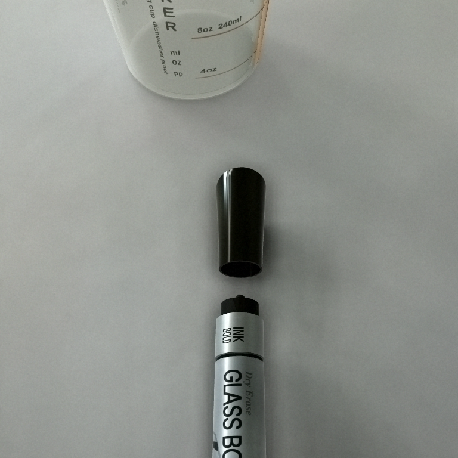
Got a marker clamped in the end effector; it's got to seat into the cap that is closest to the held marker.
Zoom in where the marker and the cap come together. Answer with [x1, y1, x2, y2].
[130, 190, 390, 450]
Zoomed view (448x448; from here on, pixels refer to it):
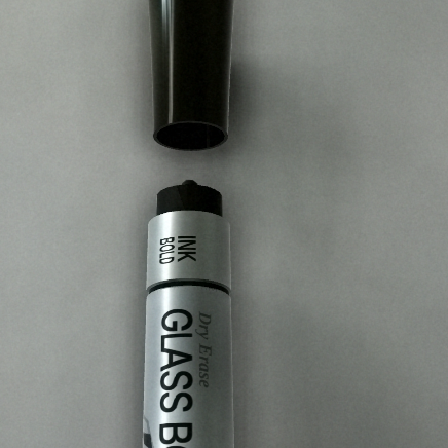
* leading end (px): [189, 179]
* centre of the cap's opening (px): [190, 136]
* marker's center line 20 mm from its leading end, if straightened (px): [188, 277]
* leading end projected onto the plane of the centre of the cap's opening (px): [189, 127]
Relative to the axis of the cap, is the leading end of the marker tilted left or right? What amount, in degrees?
0°
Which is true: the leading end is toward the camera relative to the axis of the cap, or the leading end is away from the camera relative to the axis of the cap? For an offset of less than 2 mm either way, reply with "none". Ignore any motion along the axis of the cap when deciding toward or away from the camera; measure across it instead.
toward
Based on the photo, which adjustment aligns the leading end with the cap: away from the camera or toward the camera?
away
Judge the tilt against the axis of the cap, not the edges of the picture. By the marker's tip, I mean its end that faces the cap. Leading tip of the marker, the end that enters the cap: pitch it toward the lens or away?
Toward the lens
